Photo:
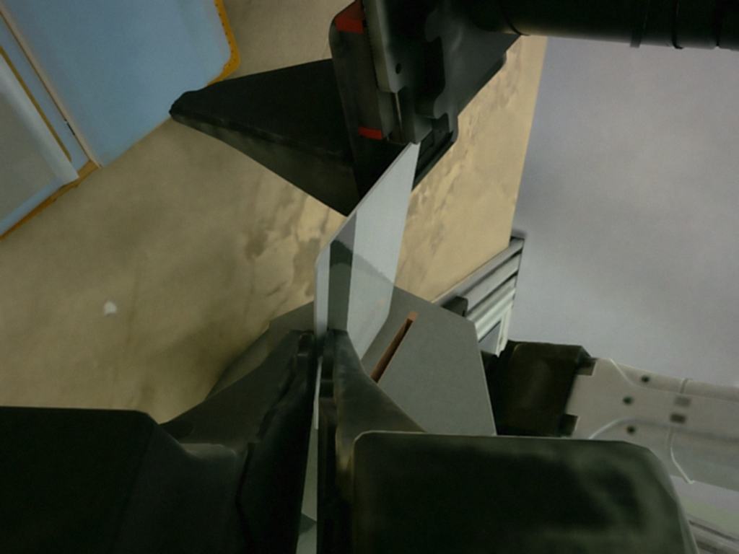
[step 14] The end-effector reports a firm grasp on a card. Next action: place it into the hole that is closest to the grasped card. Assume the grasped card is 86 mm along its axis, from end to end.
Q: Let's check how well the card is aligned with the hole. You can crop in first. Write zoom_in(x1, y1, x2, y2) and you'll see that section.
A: zoom_in(130, 140, 510, 520)
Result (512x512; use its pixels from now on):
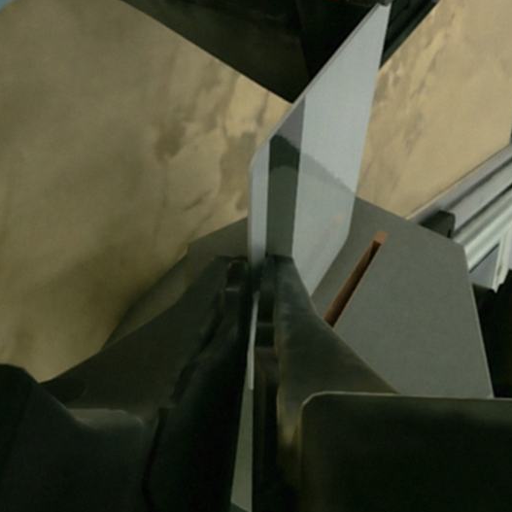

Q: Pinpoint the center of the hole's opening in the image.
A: [332, 314]

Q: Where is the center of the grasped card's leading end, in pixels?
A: [301, 309]

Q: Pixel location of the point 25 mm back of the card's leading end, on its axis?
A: [307, 256]

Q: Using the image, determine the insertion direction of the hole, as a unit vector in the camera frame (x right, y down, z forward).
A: [-0.09, 0.62, 0.78]

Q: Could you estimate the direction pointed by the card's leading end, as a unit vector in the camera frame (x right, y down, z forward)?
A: [-0.08, 0.64, 0.77]

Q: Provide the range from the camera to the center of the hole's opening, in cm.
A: 20.8 cm

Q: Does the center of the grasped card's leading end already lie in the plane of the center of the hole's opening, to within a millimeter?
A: no

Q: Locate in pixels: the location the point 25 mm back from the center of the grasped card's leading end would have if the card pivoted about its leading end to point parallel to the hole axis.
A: [308, 257]

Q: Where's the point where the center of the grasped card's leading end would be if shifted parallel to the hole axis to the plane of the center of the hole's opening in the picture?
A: [300, 318]

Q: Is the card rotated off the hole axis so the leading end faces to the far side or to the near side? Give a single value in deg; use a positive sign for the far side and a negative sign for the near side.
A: -1

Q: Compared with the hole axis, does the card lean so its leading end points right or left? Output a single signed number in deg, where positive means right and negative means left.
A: 1

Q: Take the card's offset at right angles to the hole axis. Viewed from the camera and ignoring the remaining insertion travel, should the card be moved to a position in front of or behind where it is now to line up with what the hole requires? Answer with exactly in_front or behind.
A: behind

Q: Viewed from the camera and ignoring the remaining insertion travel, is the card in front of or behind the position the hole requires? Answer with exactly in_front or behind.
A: in_front

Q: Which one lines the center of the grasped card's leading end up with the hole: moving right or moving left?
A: right
